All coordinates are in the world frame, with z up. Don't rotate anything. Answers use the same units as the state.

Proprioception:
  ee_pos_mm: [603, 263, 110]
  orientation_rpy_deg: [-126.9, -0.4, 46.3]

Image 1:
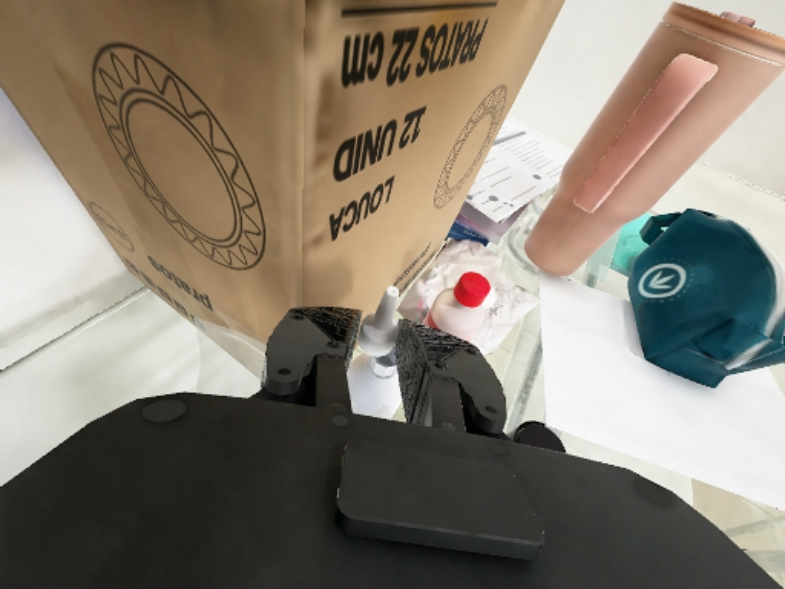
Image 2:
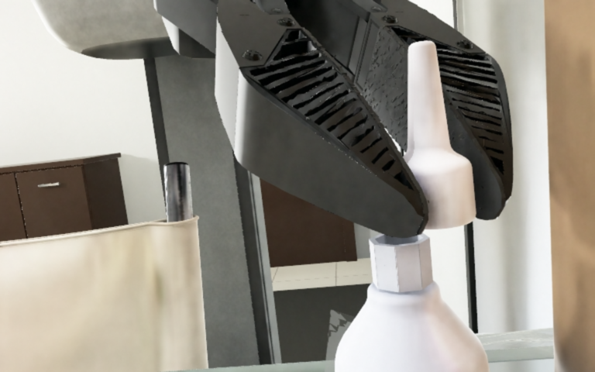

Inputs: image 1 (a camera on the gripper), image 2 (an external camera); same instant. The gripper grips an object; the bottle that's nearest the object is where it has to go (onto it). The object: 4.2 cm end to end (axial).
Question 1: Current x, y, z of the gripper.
[603, 263, 110]
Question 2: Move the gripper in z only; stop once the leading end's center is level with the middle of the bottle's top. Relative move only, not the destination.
[0, 0, -4]
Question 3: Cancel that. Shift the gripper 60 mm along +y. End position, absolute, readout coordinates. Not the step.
[603, 323, 110]
